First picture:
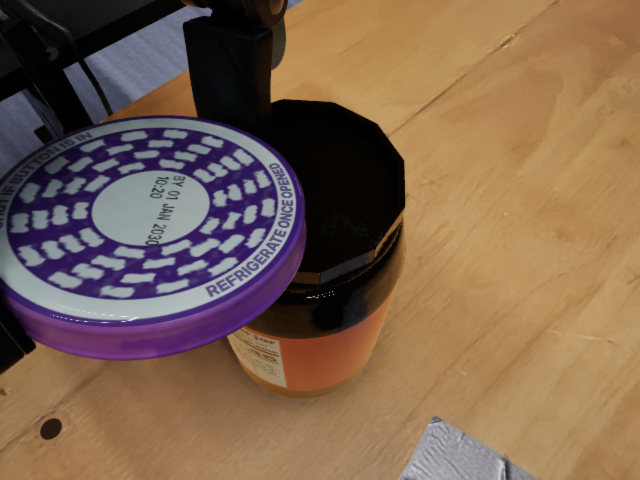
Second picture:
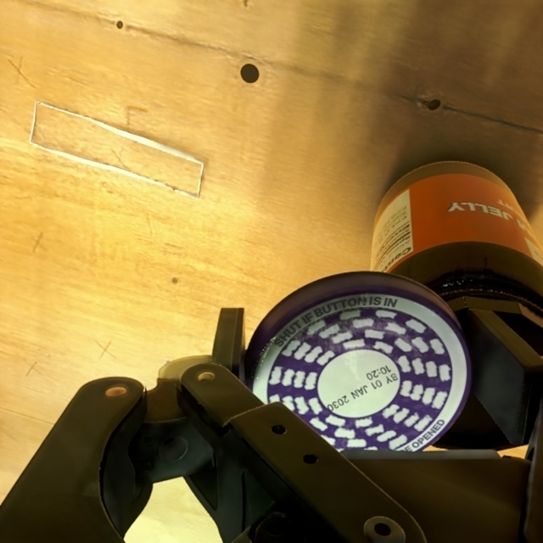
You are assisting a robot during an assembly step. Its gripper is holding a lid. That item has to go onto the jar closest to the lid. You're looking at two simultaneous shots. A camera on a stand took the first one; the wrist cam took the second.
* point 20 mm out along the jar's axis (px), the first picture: x=296, y=125

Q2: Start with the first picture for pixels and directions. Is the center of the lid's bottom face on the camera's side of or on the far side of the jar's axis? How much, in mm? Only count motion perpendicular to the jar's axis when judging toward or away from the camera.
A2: camera's side, 16.0 mm

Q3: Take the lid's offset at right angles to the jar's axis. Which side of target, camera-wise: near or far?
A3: Near.
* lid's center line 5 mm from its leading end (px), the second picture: x=357, y=380
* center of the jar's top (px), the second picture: x=474, y=386
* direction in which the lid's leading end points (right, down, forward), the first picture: [-0.09, 0.69, 0.72]

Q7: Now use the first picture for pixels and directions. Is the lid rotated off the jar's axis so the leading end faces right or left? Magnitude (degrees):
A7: left, 8 degrees

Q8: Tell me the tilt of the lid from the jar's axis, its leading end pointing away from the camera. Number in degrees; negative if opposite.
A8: -12

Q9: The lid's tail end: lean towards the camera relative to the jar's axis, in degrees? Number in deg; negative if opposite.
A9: -12
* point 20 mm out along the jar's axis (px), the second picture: x=482, y=431
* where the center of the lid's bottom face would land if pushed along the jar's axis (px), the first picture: x=173, y=257
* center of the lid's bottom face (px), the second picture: x=354, y=370
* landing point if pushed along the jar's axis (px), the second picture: x=357, y=342
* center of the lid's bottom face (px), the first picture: x=157, y=228
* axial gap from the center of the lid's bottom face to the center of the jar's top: 14.0 mm
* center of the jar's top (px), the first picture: x=298, y=176
